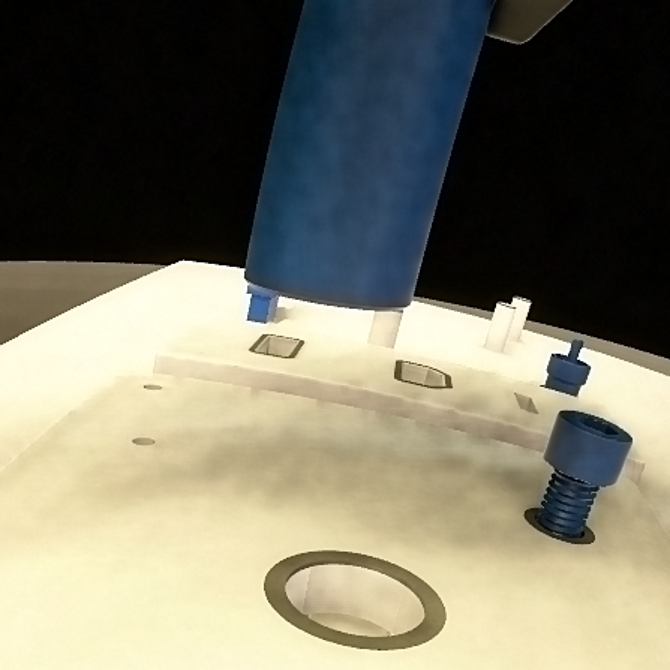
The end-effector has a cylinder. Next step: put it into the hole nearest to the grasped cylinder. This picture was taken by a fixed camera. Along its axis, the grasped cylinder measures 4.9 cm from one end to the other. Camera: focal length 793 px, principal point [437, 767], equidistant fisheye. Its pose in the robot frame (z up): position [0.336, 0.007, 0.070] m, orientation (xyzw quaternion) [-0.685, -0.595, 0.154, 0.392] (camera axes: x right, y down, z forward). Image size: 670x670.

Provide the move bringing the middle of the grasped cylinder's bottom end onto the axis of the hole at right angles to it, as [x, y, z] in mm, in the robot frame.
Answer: [-1.6, 10.8, 0.0]
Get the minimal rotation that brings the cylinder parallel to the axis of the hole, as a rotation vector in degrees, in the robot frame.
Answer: [-1, 0, 0]
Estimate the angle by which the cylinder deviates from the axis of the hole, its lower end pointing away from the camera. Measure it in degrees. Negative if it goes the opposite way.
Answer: 0
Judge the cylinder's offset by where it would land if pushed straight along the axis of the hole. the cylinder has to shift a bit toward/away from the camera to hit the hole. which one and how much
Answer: away, 4 mm
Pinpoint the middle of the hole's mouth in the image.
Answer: [356, 595]
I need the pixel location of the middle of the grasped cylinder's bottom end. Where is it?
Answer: [326, 292]
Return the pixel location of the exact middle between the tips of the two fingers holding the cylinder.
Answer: [381, 3]
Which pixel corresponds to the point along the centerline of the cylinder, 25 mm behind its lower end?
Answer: [386, 47]
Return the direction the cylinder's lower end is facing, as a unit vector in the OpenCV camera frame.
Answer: [-0.24, 0.72, 0.65]
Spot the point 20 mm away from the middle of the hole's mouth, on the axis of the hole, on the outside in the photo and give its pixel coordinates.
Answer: [394, 440]
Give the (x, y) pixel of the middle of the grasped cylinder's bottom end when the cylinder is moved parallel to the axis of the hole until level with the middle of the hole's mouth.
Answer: [267, 596]
